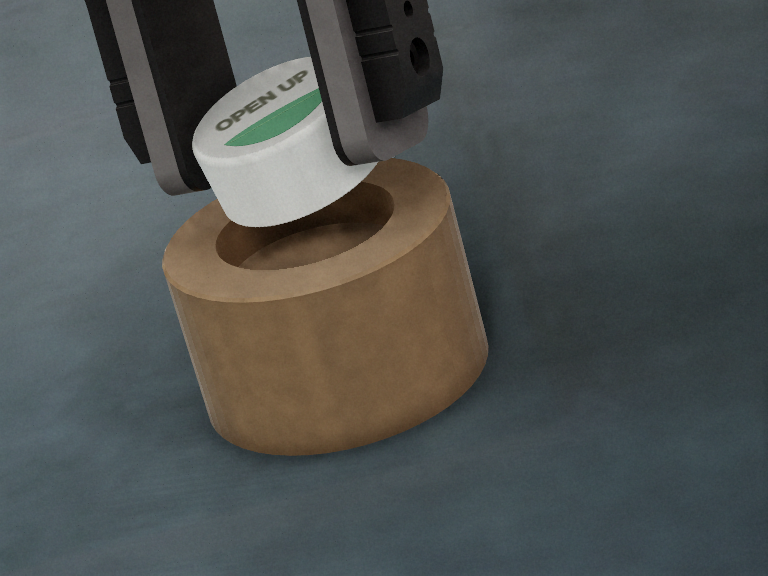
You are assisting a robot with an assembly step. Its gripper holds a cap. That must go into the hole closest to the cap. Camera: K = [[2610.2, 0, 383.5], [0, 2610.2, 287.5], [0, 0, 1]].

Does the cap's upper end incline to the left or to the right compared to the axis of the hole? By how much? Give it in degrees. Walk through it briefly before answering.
Bottom at (305, 171)
10 mm back along its center line: (280, 124)
If it were straight, that would be at (290, 119)
The difference has a component of 11.7 px to the left
At about 5.9 px/mm, that's 11.7 / 5.9 = 2.0 mm
Its upper end leans asin(2.0 / 10) = 12° that way, so its bottom points to the right
=> Left, 12°

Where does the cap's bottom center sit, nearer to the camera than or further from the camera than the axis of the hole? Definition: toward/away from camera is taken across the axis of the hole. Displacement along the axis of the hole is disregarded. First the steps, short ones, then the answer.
Bottom at (305, 171), hole at (304, 224)
Gap along the axis ≈ 10.4 mm
Pushed straight in, it lands at (320, 224)
Its miss has a component of 4.6 px nearer to the camera
Scale that way ≈ 2.4 px/mm
Offset = 4.6 / 2.4 = 1.9 mm
=> Nearer

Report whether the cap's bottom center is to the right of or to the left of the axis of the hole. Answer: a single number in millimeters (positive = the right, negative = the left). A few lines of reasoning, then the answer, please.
Bottom at (305, 171), hole at (304, 224)
Gap along the axis ≈ 10.4 mm
Pushed straight in, it lands at (320, 224)
Its miss has a component of 15.0 px to the right
Scale that way ≈ 5.77 px/mm
Offset = 15.0 / 5.77 = 2.6 mm
=> +2.6

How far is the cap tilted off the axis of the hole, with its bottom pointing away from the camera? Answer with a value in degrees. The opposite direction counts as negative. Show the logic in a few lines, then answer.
If it were straight, the cap would be seen about 67° from end-on
It's seen about 64° from end-on
Its upper end leans 67 - 64 = 3° nearer to the camera, so its bottom points further from the camera
=> +3
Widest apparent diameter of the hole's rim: 184 px
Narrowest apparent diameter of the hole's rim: 77 px
